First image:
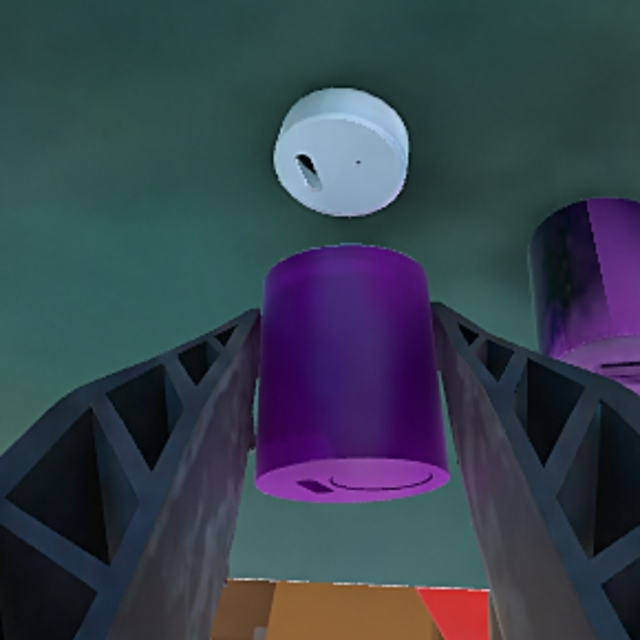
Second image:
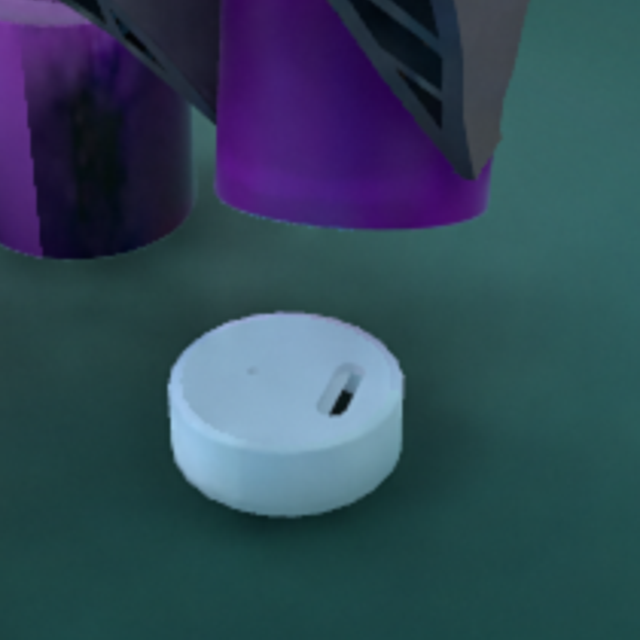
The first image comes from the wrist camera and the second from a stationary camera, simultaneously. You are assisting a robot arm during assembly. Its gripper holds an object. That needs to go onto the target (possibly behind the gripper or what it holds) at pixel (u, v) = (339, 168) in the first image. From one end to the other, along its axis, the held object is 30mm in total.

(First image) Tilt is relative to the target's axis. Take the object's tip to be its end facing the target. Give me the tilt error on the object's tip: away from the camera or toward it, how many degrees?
Toward the camera, 15°
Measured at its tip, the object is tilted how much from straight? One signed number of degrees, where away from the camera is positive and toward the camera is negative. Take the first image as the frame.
-15°
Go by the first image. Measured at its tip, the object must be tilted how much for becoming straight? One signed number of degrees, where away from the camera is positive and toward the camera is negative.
+15°
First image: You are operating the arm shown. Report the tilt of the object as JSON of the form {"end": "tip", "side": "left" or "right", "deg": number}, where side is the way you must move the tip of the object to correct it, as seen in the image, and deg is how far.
{"end": "tip", "side": "right", "deg": 11}
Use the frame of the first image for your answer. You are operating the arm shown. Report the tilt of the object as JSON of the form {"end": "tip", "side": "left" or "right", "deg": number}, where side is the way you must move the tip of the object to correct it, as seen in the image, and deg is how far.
{"end": "tip", "side": "right", "deg": 11}
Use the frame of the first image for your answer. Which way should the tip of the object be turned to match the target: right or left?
Right
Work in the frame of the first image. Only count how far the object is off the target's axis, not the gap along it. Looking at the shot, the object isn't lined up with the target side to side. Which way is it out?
Right
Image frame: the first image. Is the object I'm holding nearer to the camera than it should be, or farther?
It's farther than it should be.
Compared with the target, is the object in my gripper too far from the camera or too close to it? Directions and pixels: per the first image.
It's too far from the camera.
